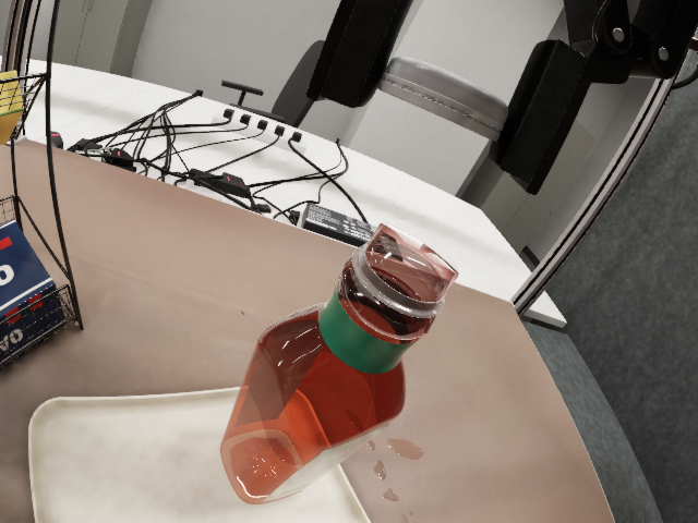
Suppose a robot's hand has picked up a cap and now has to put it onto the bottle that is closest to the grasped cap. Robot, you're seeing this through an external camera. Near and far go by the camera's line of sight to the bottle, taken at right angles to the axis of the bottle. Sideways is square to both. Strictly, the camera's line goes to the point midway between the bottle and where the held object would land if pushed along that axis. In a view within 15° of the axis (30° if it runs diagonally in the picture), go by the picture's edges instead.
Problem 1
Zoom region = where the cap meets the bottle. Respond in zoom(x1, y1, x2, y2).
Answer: zoom(170, 0, 570, 400)
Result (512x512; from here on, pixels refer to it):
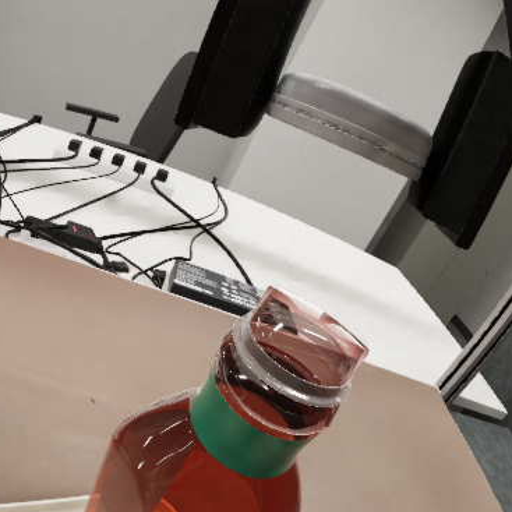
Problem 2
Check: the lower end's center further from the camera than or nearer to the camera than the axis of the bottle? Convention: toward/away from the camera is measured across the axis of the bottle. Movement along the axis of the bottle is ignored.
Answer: nearer
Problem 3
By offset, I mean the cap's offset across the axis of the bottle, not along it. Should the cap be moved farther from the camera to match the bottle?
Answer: Yes
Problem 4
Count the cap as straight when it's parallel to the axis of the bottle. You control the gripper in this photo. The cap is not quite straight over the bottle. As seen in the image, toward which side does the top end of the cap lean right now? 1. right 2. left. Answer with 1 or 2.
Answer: 2
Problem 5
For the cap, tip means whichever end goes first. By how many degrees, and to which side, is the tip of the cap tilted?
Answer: 5.1° to the right
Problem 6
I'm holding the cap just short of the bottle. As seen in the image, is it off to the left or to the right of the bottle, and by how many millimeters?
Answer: To the left, 18.1 mm
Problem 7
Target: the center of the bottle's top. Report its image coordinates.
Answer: (319, 318)
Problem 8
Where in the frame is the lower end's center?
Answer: (342, 144)
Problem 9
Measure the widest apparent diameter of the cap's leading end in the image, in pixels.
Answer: 166
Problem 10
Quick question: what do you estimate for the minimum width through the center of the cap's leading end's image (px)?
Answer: 7
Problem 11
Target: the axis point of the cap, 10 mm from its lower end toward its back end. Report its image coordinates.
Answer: (358, 108)
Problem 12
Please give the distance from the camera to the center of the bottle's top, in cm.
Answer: 12.3 cm
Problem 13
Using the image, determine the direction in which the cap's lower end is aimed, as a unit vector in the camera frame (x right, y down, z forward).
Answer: [-0.33, 0.79, 0.52]
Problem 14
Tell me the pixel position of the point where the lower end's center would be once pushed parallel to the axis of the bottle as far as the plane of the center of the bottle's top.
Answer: (259, 293)
